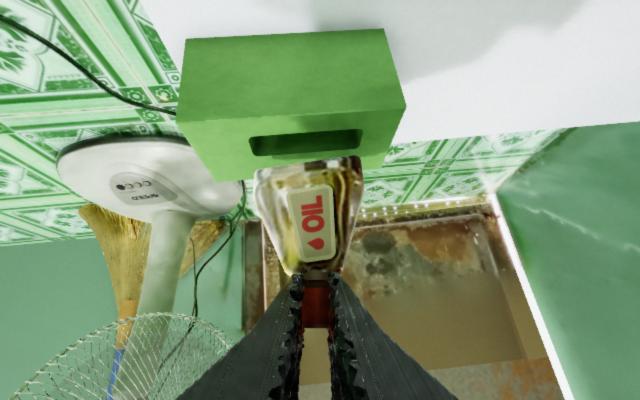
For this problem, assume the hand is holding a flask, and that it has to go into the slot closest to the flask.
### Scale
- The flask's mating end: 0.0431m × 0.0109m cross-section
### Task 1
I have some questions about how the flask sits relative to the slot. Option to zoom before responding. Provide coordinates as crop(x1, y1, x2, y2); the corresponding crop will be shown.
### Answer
crop(190, 60, 530, 400)
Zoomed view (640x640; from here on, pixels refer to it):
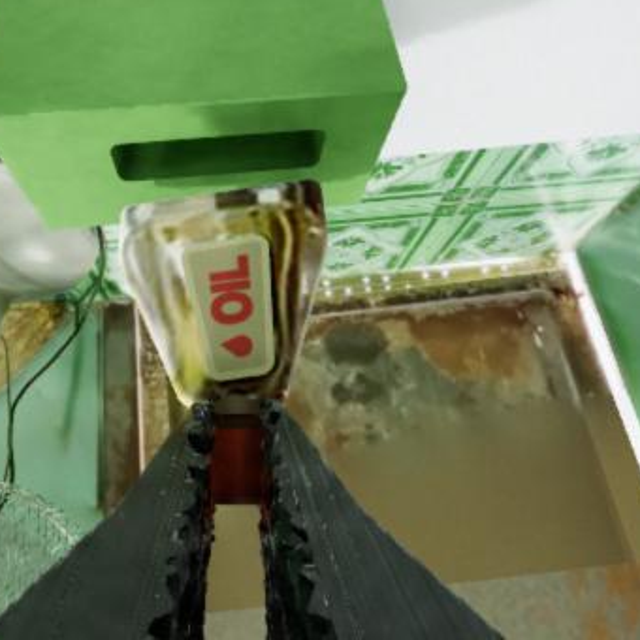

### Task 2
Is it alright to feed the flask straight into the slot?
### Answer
No. Roll the flask 9° clockwise, as seen from its rear end. Then guide it straight in.

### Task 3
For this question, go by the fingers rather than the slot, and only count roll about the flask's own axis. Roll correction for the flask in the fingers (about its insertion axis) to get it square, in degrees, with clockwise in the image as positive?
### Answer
9°

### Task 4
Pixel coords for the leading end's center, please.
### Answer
(221, 201)

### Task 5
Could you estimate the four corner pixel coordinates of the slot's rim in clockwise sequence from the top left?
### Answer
(107, 144), (327, 128), (317, 166), (120, 182)

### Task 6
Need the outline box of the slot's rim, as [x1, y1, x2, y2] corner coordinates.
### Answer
[107, 128, 327, 182]

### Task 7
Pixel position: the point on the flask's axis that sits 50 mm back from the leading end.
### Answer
(242, 442)

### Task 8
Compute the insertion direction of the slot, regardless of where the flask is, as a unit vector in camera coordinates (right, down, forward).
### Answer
[-0.11, -0.91, 0.40]

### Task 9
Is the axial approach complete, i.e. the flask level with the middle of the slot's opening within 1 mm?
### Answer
No

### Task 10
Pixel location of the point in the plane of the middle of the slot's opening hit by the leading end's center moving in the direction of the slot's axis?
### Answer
(217, 158)

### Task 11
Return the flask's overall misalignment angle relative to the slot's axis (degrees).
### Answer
1°

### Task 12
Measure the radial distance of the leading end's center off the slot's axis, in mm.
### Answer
1 mm
